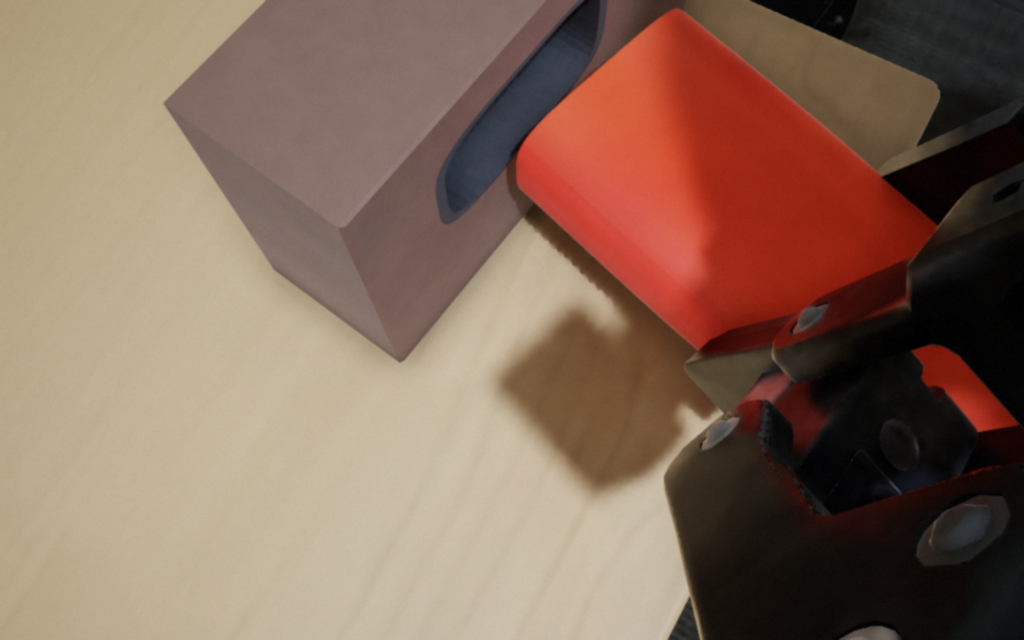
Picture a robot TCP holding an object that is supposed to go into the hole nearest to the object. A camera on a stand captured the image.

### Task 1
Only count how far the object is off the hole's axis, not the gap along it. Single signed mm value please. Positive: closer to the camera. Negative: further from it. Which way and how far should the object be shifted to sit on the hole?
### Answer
7.6
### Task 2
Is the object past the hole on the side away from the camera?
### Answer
Yes
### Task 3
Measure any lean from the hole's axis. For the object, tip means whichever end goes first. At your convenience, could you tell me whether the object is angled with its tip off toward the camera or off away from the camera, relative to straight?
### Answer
Away
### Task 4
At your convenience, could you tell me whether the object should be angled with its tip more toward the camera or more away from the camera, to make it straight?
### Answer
Toward
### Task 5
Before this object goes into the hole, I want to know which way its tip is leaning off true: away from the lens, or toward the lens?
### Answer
Away from the lens
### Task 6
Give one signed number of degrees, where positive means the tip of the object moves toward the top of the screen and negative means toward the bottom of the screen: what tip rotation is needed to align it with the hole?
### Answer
-8
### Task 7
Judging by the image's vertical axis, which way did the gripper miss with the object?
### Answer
Up
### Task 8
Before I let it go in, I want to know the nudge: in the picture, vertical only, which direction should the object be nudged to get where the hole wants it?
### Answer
Down
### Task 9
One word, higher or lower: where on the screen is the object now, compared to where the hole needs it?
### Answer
higher
